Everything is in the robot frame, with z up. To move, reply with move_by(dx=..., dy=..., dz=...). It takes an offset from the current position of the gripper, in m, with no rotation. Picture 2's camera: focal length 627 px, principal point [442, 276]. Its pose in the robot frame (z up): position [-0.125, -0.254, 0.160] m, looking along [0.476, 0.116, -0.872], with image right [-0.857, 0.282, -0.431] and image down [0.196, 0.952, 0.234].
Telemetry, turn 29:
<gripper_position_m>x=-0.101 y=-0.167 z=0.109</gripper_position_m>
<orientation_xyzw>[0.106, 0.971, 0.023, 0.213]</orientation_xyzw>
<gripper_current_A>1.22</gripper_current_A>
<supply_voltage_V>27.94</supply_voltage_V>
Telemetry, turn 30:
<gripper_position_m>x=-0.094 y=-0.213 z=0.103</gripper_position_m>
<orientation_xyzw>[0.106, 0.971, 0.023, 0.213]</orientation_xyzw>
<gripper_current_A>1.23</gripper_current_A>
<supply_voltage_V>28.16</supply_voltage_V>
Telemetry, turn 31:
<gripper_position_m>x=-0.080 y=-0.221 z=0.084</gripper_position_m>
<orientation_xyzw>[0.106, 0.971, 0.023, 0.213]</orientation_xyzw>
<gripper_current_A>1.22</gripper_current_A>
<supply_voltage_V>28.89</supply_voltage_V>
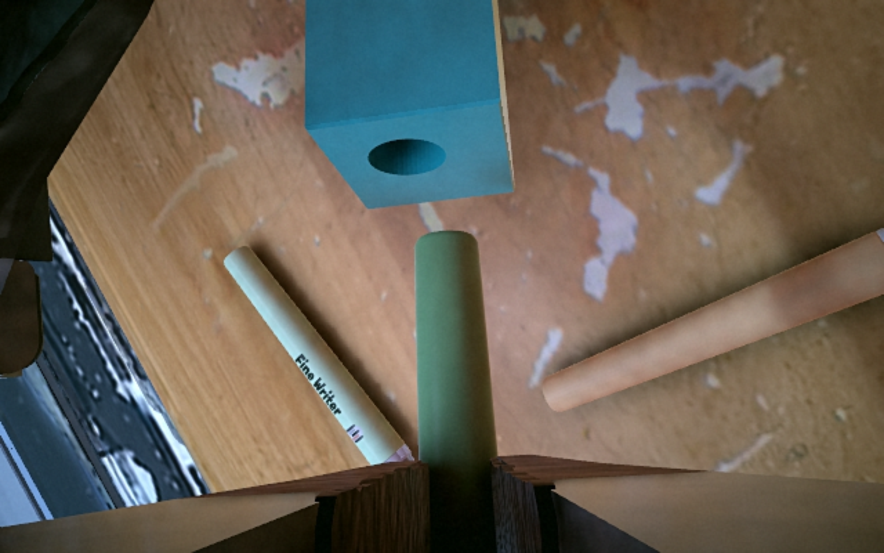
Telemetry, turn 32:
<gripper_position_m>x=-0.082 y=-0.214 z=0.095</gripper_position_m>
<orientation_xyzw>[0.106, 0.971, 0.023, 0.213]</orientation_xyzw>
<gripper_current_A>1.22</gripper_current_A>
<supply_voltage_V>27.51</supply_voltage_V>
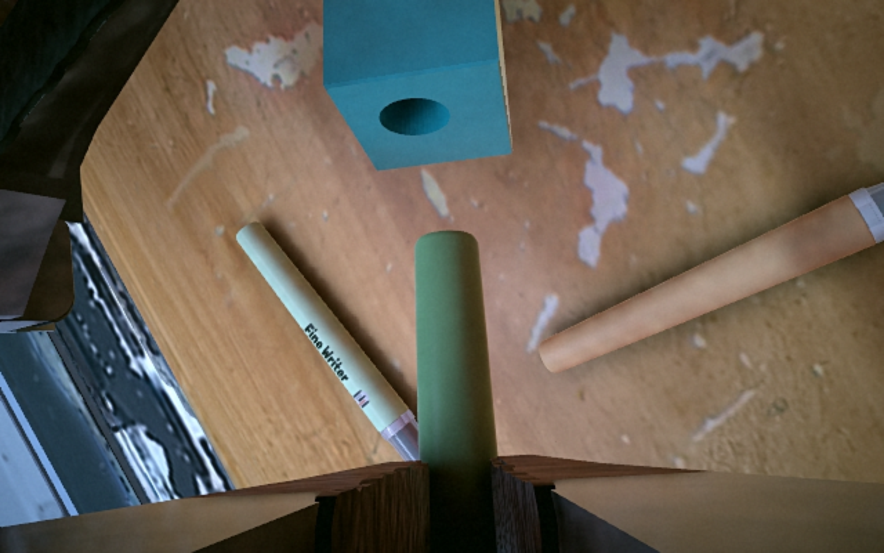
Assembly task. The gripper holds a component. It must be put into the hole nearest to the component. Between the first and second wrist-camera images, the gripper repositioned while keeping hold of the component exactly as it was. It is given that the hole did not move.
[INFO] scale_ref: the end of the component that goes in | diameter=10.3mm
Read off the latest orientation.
[0.106, 0.971, 0.023, 0.213]
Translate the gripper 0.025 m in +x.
move_by(dx=0.025, dy=0.000, dz=0.000)
